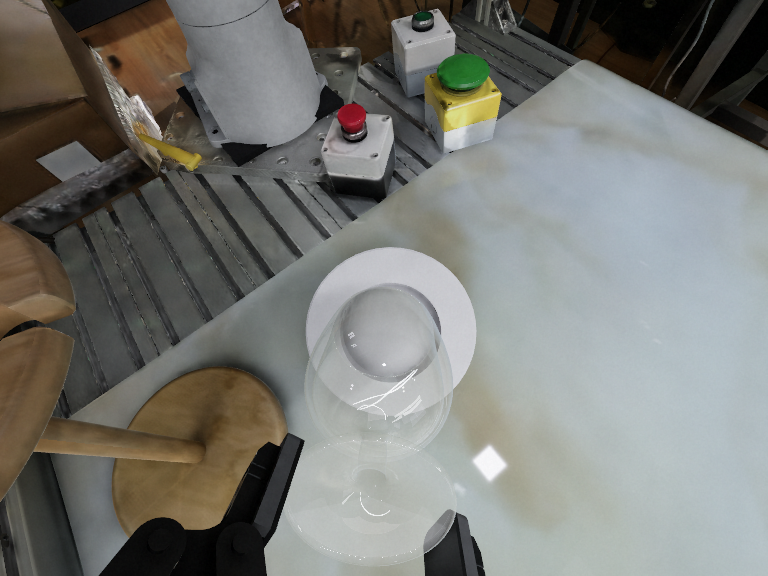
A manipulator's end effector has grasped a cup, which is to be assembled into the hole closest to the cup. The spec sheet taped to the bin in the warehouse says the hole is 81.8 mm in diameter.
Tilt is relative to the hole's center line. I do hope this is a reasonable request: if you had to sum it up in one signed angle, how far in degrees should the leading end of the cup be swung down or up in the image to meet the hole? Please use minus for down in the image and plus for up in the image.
-15.4°
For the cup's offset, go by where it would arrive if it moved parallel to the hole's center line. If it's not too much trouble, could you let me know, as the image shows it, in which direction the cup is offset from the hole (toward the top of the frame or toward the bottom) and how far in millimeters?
Toward the top of the frame, 6 mm
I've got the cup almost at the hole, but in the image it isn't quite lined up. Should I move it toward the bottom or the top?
bottom
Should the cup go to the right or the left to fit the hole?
It should go to the right.
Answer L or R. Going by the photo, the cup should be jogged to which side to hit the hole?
R
